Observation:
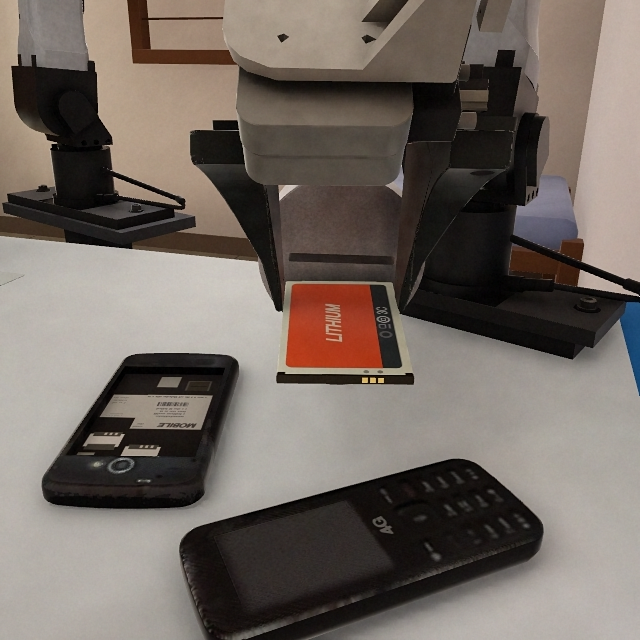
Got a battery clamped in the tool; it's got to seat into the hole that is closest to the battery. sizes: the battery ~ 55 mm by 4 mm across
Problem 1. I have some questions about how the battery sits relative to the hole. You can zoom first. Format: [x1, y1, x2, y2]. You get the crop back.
[230, 210, 410, 390]
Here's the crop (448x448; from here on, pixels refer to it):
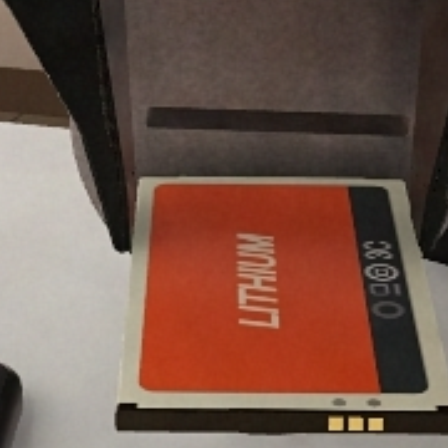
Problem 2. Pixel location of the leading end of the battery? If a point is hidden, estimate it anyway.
x=271, y=186
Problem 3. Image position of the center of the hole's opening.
x=277, y=121
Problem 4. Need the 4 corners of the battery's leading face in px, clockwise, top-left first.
x=142, y=175, x=401, y=178, x=399, y=196, x=142, y=193
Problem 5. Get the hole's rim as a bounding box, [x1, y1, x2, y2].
[145, 106, 410, 136]
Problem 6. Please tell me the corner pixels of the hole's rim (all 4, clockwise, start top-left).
x=146, y=106, x=410, y=115, x=408, y=136, x=145, y=127
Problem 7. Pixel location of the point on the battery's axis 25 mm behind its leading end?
x=275, y=242
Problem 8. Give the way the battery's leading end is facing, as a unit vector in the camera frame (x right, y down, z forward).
[0.00, -0.48, 0.88]
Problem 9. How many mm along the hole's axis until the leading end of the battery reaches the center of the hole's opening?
11.3 mm
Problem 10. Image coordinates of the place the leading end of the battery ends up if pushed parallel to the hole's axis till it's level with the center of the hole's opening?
x=271, y=168
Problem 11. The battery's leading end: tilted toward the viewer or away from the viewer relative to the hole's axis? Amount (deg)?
7° toward
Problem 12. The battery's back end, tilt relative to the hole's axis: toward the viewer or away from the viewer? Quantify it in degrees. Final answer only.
7° away
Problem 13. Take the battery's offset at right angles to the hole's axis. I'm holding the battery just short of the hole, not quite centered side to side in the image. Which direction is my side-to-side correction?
Rightward.
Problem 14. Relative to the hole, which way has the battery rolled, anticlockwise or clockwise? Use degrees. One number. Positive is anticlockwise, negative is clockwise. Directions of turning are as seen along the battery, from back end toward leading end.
+1
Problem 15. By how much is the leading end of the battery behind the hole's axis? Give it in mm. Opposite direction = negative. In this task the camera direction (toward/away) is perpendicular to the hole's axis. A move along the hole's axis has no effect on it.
+10.4
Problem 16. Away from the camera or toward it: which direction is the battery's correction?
Toward the camera.
